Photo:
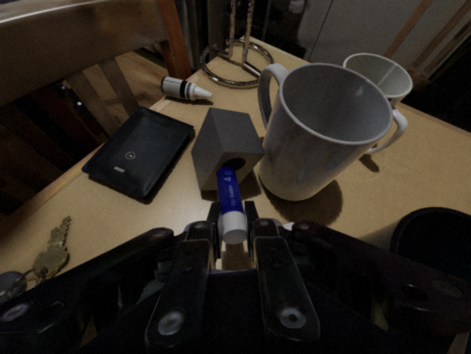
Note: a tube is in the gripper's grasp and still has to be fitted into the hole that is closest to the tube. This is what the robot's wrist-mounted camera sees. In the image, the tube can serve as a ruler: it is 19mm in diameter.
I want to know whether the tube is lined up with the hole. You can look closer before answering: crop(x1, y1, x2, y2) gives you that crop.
crop(160, 120, 280, 240)
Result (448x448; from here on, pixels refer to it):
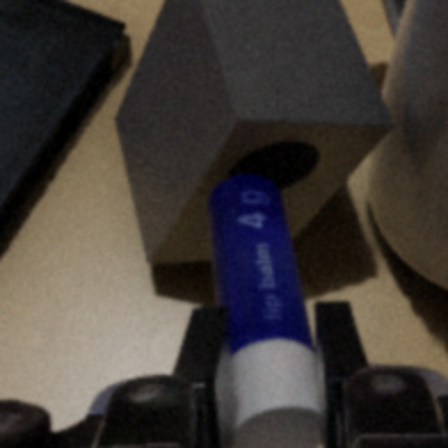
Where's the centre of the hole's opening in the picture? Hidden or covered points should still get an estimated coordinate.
[273, 168]
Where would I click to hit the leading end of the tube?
[244, 203]
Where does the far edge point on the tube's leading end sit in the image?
[252, 230]
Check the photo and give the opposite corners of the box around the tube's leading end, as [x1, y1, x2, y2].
[206, 173, 282, 231]
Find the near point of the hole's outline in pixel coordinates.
[267, 144]
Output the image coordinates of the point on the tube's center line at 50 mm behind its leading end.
[269, 362]
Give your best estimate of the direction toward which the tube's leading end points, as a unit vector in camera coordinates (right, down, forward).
[-0.14, -0.65, 0.75]
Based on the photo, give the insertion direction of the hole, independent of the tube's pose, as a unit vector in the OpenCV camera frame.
[-0.28, -0.85, 0.44]
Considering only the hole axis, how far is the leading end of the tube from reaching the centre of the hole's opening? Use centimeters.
0.93 cm
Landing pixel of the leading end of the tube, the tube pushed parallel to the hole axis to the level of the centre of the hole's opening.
[235, 172]
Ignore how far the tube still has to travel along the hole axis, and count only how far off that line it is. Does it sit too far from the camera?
No.
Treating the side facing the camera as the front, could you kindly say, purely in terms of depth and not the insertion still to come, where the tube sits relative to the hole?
In front of it
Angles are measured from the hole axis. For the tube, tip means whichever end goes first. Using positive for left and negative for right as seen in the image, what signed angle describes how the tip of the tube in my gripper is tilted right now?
-4.5°
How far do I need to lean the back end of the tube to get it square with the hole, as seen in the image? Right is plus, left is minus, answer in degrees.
4.5°
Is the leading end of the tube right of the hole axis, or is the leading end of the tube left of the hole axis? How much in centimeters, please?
Left, 0.98 cm
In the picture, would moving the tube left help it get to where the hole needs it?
No
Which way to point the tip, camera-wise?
Toward the camera.
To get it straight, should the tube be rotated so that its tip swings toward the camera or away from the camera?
Toward the camera
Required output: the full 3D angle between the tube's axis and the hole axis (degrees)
23.1 degrees
